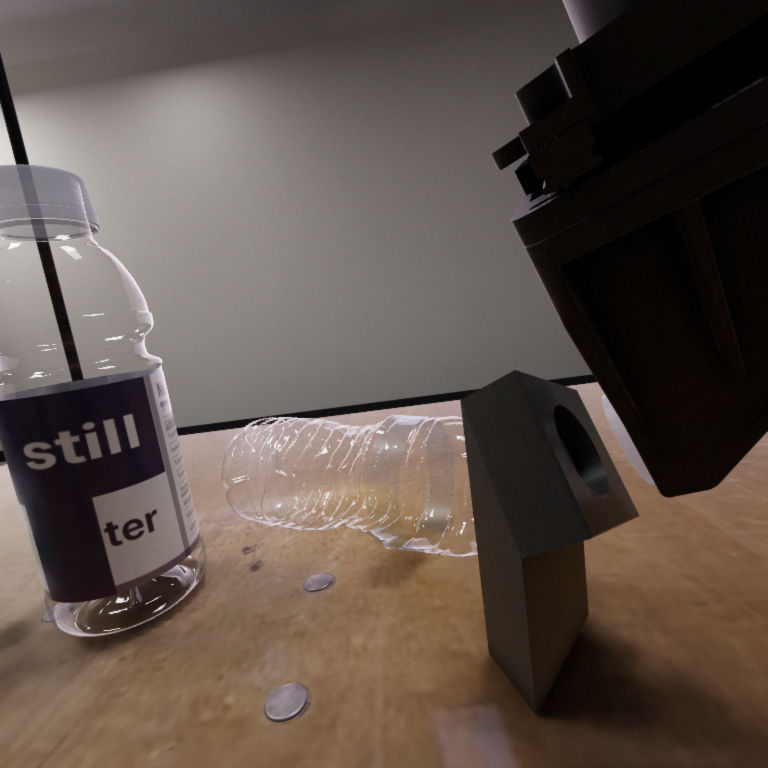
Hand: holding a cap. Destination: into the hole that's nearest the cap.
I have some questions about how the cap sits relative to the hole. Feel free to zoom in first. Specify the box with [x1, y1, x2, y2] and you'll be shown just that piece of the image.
[510, 370, 690, 550]
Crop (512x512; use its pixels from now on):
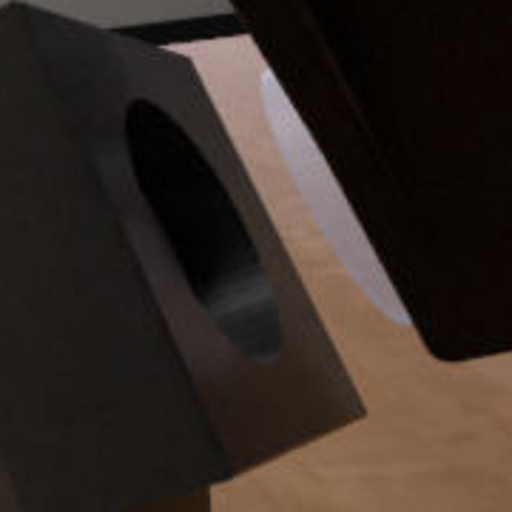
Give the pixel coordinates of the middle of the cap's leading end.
(336, 193)
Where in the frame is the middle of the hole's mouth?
(204, 226)
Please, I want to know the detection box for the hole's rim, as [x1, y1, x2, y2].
[125, 98, 281, 363]
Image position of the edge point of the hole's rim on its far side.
(238, 213)
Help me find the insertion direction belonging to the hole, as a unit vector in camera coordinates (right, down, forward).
[-0.70, 0.46, 0.54]
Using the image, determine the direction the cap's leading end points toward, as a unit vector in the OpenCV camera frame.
[-0.70, 0.46, 0.55]
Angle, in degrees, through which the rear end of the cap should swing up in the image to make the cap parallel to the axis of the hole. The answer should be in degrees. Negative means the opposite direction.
0
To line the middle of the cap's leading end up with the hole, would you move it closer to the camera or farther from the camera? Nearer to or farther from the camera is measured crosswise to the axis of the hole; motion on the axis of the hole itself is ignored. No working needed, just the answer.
Closer
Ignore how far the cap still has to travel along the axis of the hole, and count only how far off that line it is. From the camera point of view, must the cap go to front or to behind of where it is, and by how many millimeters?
To front, 1.8 mm
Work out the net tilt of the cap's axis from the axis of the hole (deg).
1
